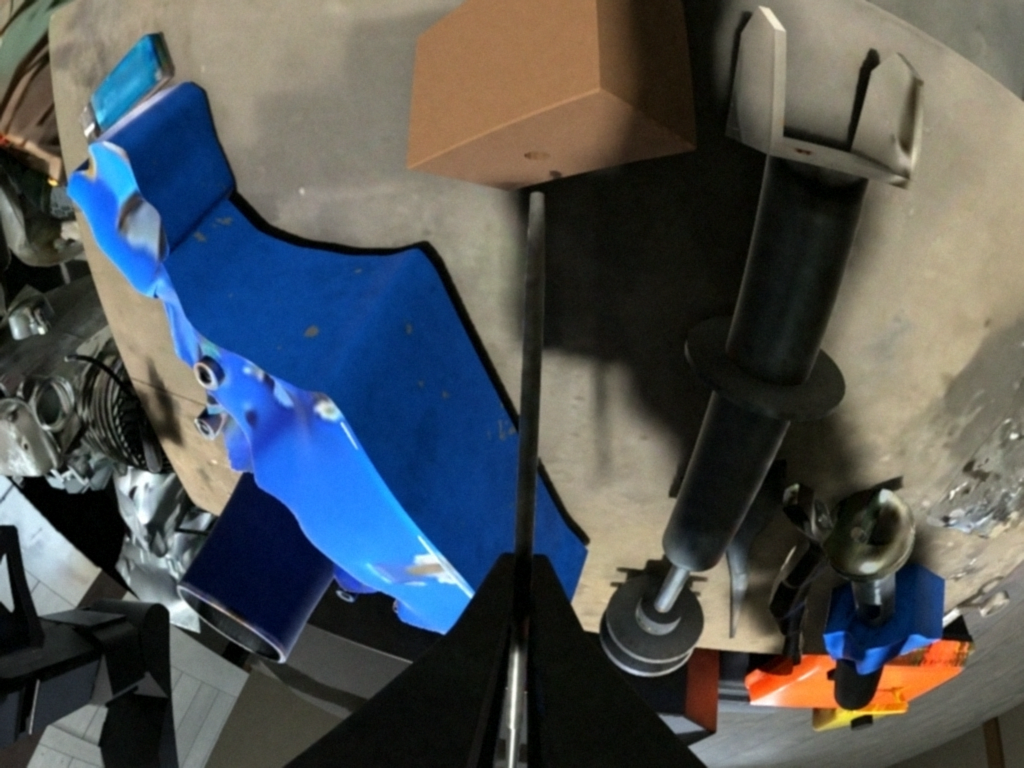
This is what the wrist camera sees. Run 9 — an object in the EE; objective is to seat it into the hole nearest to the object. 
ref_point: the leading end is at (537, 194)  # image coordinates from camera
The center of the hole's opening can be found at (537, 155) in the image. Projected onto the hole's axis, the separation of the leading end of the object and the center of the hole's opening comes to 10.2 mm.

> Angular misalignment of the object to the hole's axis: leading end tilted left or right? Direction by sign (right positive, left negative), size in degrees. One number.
1

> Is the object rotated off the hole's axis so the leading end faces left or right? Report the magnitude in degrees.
1 deg right

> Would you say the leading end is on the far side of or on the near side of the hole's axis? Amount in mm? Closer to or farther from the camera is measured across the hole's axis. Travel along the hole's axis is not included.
2.5 mm to the near side

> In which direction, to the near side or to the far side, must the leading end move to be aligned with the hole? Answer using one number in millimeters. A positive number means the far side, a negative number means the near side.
2.5

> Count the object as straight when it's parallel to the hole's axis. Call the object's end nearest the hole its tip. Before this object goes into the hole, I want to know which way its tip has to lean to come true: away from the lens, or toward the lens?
Toward the lens

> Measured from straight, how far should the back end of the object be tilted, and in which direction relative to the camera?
6°, away from the camera
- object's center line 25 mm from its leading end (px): (533, 305)
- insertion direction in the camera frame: [0.02, -0.99, -0.13]
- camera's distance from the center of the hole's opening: 11.5 cm
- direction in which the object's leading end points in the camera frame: [0.04, -1.00, -0.03]
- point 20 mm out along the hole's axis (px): (536, 239)
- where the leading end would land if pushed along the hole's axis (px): (538, 152)
